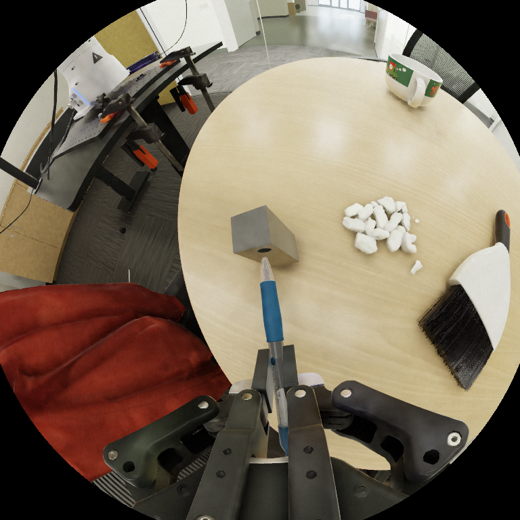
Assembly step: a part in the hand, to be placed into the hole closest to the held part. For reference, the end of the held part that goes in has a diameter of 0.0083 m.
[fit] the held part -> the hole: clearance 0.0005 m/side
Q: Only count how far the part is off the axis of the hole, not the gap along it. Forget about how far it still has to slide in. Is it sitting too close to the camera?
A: No
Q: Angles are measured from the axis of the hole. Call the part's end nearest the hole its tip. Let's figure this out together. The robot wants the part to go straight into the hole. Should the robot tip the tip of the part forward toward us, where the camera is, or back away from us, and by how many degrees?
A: Forward toward us, 10 degrees.
